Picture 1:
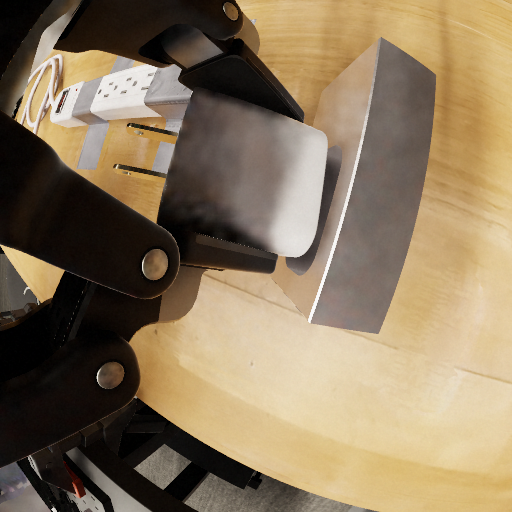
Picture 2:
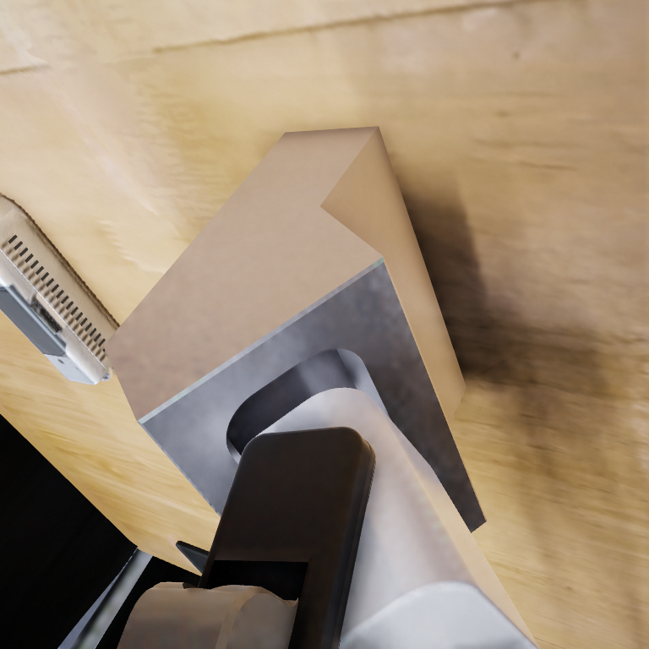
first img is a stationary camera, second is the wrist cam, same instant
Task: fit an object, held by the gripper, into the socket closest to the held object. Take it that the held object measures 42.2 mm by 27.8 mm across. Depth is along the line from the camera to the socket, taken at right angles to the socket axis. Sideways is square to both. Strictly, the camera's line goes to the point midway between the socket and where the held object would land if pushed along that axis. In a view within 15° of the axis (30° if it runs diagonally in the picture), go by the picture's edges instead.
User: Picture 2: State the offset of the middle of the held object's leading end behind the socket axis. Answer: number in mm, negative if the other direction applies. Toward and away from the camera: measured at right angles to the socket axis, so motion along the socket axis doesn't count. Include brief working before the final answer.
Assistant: Picture 2: leading end at (342, 473), socket at (322, 448)
Picture 1: leading end at (299, 193), socket at (311, 208)
Let g be the gap along the axis, d the offset away from picture 2's camera, and s the offset to the right in picture 2
s ≈ 0.2 mm
In picture 2 it looks 6.2 mm out along the axis: 0.75 g + 0.66 d = 6.2
In picture 1 it looks -3.5 mm across the axis (down is positive): -0.98 d + 0.18 s = -3.5
Solving: g = 5.1 mm, d = 3.6 mm
Final answer: 3.6
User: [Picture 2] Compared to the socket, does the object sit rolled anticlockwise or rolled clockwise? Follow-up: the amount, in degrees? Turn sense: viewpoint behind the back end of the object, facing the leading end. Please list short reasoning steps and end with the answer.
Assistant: Across its leading end, its midline runs from (284, 513) to (402, 432)
Matched to the socket, that would run from (278, 507) to (406, 439)
So it's rolled about 10° anticlockwise
Final answer: Anticlockwise, 10 degrees
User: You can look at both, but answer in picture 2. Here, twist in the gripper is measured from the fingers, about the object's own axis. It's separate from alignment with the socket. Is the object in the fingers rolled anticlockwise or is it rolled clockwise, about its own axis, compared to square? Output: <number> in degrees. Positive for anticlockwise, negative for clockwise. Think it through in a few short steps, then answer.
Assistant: Across its leading end, its midline runs from (284, 513) to (402, 432)
Square in the fingers, that would run from (283, 513) to (402, 433)
So it's rolled about 1° anticlockwise
Final answer: 1
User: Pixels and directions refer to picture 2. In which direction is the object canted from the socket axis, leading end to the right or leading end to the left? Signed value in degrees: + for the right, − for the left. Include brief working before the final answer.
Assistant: Leading end at (342, 473)
30 mm back along its center line: (403, 607)
If it were straight, that would be at (432, 593)
The difference has a component of 31.7 px to the left
At about 6.35 px/mm, that's 31.7 / 6.35 = 5.0 mm
Its back end leans asin(5.0 / 30) = 10° that way, so its leading end points to the right
Final answer: 10
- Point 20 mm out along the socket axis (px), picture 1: (254, 190)
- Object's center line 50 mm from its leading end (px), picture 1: (145, 152)
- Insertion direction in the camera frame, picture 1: [0.95, 0.25, 0.20]
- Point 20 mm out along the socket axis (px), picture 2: (375, 518)
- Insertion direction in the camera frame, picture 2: [-0.46, -0.48, 0.75]
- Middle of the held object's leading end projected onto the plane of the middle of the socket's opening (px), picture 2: (330, 457)
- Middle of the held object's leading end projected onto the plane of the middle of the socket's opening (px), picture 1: (313, 198)
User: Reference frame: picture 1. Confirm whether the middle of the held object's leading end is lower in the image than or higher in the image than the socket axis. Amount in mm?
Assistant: Higher, 3.5 mm
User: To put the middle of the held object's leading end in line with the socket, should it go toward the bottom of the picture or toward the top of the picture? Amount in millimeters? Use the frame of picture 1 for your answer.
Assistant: Down, 3.5 mm
